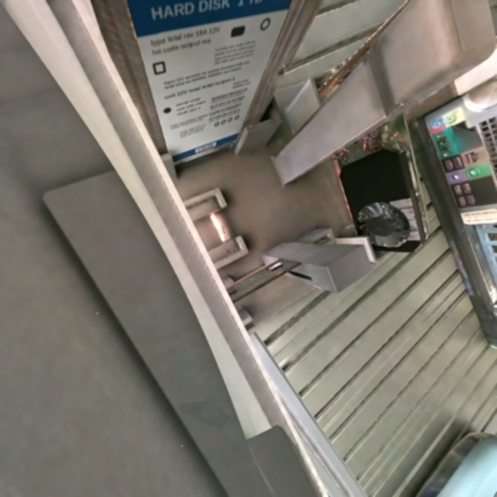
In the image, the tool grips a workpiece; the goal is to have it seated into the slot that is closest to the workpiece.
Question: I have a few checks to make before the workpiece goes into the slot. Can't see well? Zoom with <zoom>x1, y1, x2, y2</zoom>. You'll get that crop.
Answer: <zoom>210, 220, 330, 340</zoom>
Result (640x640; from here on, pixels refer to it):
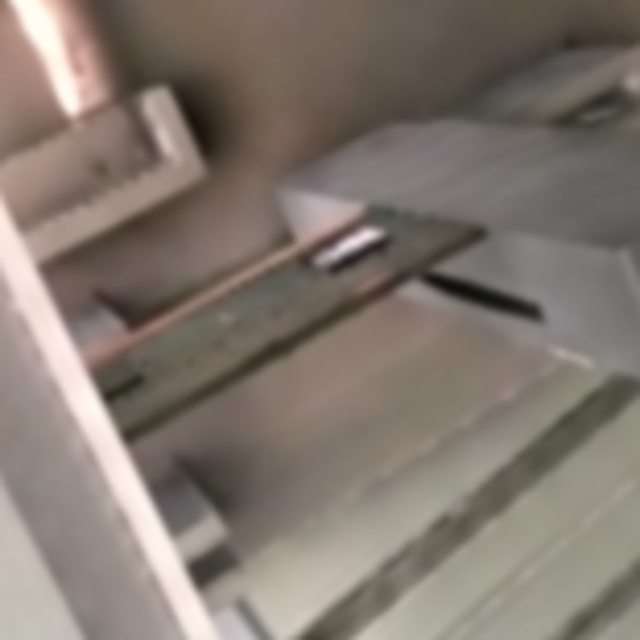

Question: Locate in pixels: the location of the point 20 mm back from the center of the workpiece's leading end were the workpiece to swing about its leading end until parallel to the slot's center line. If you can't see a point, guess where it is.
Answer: [297, 288]

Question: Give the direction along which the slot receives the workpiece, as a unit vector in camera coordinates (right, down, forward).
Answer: [0.86, -0.44, 0.24]

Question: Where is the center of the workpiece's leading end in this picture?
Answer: [423, 217]

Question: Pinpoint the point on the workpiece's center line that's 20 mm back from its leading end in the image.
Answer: [297, 288]

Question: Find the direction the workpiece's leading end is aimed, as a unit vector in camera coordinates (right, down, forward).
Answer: [0.87, -0.44, 0.24]

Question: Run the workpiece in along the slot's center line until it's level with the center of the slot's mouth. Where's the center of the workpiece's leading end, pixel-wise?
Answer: [432, 212]

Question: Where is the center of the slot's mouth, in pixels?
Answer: [472, 293]

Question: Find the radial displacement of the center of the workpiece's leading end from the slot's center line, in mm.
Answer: 12.1
